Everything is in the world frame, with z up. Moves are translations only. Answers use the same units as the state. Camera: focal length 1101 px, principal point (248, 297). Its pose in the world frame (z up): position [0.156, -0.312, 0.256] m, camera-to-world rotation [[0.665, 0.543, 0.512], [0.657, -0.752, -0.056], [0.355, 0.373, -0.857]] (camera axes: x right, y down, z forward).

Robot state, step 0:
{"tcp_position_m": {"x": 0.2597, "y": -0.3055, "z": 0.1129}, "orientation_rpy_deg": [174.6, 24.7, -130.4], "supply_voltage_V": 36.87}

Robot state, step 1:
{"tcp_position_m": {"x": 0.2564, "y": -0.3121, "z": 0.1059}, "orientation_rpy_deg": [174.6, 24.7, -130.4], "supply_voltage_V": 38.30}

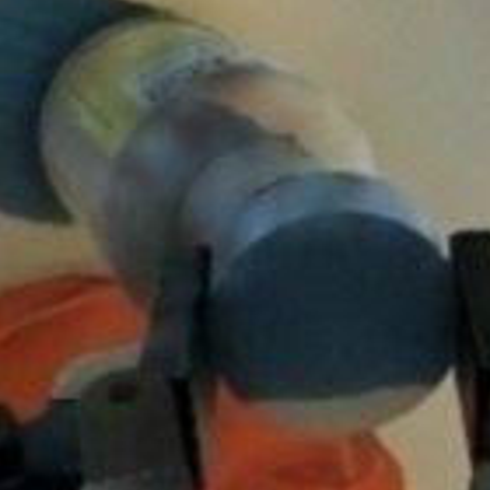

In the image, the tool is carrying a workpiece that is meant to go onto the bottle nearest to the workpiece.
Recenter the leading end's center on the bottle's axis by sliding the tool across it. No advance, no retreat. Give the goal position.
{"x": 0.2564, "y": -0.3119, "z": 0.1059}
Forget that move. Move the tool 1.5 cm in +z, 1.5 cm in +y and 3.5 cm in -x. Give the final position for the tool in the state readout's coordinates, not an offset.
{"x": 0.2214, "y": -0.2971, "z": 0.1209}
